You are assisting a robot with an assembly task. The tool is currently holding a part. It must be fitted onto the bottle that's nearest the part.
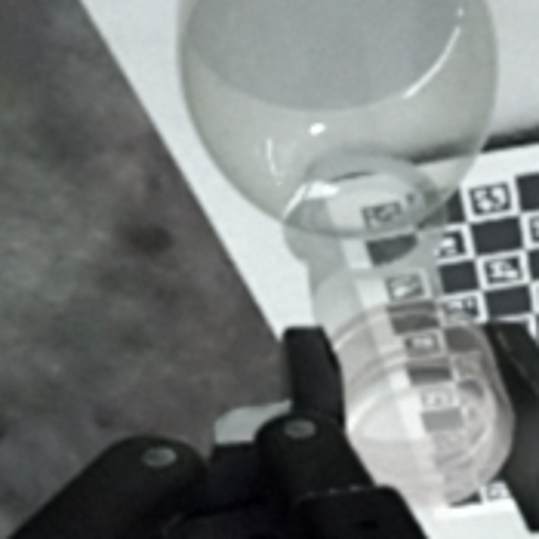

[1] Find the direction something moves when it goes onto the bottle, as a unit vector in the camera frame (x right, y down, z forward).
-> [-0.02, -0.84, 0.54]

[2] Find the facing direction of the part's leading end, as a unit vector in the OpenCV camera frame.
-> [-0.02, -0.67, 0.74]

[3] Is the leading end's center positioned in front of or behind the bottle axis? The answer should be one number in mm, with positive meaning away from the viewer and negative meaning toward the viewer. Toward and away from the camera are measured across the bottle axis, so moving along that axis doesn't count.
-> 6.1

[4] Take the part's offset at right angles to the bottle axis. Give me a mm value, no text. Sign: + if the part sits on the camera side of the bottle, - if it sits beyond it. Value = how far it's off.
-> -6.1

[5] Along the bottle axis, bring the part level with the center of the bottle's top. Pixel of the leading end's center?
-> (384, 249)

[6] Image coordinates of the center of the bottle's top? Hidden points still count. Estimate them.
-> (366, 230)

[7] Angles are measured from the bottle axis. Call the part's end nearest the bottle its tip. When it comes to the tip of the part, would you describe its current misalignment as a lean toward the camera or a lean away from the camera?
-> Away

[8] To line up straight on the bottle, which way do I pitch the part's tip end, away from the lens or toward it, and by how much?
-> Toward the lens, 15°

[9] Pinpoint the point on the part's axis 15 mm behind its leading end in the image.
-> (419, 430)

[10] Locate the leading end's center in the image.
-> (404, 373)

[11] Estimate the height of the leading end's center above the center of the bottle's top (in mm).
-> 29.6 mm

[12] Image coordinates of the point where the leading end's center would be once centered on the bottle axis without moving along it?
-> (384, 354)

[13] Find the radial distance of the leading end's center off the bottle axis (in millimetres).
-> 6.7 mm
